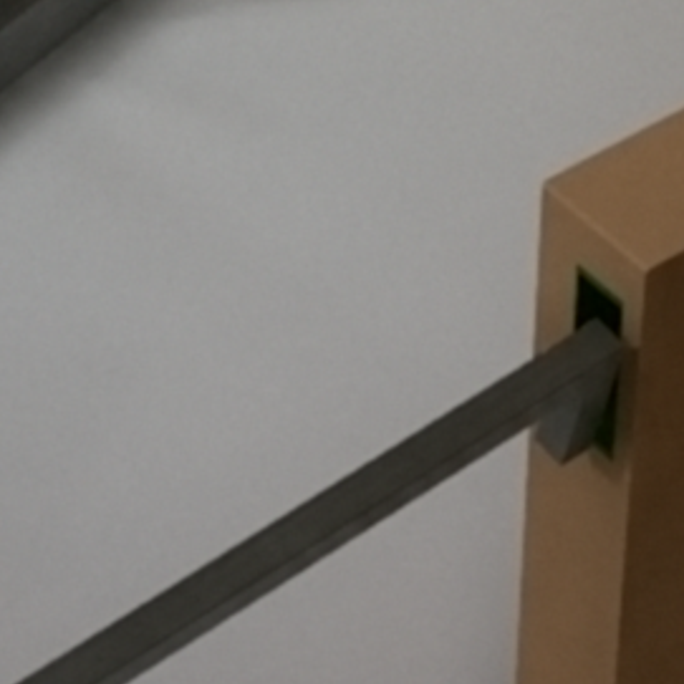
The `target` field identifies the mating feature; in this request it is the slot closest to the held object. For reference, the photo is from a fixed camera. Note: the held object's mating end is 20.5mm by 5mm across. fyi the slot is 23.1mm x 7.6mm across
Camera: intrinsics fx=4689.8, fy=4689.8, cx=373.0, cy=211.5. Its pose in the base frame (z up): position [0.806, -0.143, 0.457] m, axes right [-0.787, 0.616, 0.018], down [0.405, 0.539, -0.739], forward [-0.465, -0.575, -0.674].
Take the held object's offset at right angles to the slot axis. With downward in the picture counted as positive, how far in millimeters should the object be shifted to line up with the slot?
-1.9 mm

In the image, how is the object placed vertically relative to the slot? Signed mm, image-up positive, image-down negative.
-1.9 mm

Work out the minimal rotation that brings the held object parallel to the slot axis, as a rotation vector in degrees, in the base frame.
[0, -1, -3]

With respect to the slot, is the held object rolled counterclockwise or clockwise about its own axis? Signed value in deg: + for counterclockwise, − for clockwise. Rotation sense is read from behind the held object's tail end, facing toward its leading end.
-13

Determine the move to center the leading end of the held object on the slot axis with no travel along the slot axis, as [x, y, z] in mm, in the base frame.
[0.0, -1.9, 0.7]
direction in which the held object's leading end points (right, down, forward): [0.75, -0.45, 0.49]

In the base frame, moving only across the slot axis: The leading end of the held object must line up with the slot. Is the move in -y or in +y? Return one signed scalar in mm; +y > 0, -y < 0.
-1.9
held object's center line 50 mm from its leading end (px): [261, 596]
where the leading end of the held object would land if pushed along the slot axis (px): [605, 377]
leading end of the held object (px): [594, 382]
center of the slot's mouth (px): [595, 363]
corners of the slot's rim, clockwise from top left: [578, 271], [621, 308], [611, 453], [569, 416]

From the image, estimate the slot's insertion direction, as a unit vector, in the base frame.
[-1.00, 0.00, 0.00]

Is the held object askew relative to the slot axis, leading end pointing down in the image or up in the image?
up
